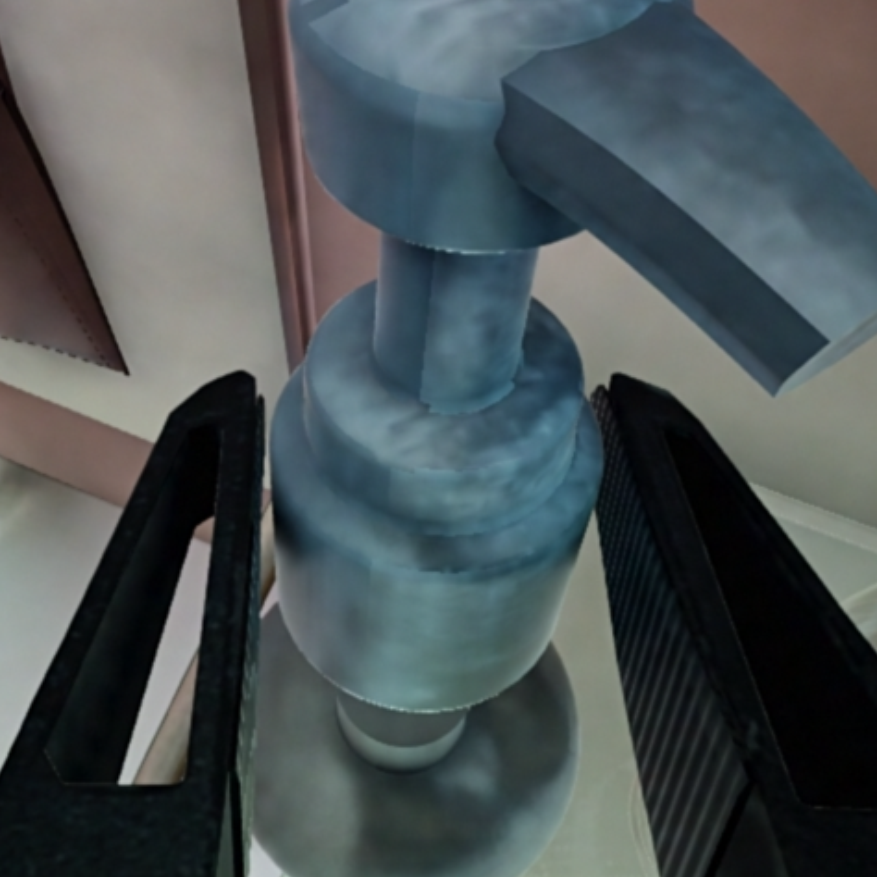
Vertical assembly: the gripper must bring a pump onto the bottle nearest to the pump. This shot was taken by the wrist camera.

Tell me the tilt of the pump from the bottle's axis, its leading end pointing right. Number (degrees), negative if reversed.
-2

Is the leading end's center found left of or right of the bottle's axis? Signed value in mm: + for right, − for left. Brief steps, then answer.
Leading end at [416, 583], bottle at [404, 675]
Gap along the axis ≈ 77.3 mm
Pushed straight on, it lands at [401, 718]
Its miss has a component of 4.6 px left
Scale that way ≈ 6.01 px/mm
Offset = 4.6 / 6.01 = 0.8 mm
Answer: -0.8

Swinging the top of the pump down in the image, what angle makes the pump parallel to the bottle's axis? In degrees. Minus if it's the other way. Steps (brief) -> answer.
Leading end at [416, 583]
50 mm back along its center line: [460, 227]
If it were straight, that would be at [441, 366]
The difference has a component of 149.3 px up in the image
At about 12.5 px/mm, that's 149.3 / 12.5 = 11.9 mm
Its top leans asin(11.9 / 50) = 14° that way, so its leading end points down in the image
Answer: 14

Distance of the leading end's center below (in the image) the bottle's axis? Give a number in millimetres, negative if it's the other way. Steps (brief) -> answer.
Leading end at [416, 583], bottle at [404, 675]
Gap along the axis ≈ 77.3 mm
Pushed straight on, it lands at [401, 718]
Its miss has a component of 42.4 px down in the image
Scale that way ≈ 6.04 px/mm
Offset = 42.4 / 6.04 = 7.0 mm
Answer: 7.0
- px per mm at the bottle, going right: 6.0
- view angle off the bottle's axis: 12°
